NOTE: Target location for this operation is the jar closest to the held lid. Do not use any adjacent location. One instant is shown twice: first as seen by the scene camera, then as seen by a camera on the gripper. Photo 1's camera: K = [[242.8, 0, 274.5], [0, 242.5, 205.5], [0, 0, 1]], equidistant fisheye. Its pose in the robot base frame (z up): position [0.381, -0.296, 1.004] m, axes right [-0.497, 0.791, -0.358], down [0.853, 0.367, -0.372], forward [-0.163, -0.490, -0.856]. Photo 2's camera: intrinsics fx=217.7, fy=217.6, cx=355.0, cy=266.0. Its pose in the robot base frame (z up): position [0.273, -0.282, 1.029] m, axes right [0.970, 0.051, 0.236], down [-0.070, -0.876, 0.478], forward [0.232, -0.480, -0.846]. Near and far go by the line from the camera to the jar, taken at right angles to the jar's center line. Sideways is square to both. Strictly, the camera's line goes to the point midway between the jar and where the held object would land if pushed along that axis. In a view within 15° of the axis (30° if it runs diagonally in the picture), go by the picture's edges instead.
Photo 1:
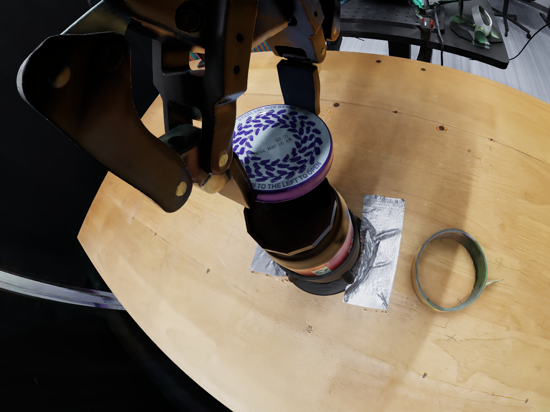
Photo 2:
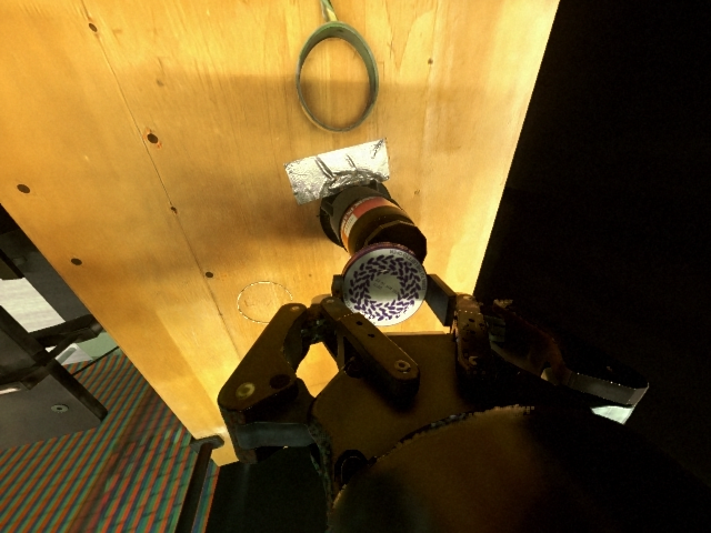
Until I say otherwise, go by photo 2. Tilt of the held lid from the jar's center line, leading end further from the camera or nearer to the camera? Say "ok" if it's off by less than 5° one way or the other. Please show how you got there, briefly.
If it were straight, the held lid would be seen about 40° from end-on
It's seen about 27° from end-on
Its tail end leans 40 - 27 = 13° nearer to the camera, so its leading end points further from the camera
=> Further

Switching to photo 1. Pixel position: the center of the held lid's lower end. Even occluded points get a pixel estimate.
(275, 151)

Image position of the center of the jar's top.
(286, 205)

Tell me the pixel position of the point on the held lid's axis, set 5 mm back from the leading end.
(273, 146)

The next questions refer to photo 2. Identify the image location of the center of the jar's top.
(396, 256)

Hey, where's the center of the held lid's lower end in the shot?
(382, 284)

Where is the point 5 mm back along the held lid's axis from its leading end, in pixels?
(384, 287)

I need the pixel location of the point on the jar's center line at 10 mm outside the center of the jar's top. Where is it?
(400, 261)

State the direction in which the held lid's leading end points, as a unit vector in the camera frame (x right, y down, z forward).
[-0.07, -0.33, 0.94]

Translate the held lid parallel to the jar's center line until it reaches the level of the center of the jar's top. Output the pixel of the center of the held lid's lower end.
(372, 268)

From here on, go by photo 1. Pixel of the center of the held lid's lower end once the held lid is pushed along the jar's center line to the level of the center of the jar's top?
(288, 173)

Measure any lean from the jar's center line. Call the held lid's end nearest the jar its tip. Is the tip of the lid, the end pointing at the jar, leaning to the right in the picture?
No
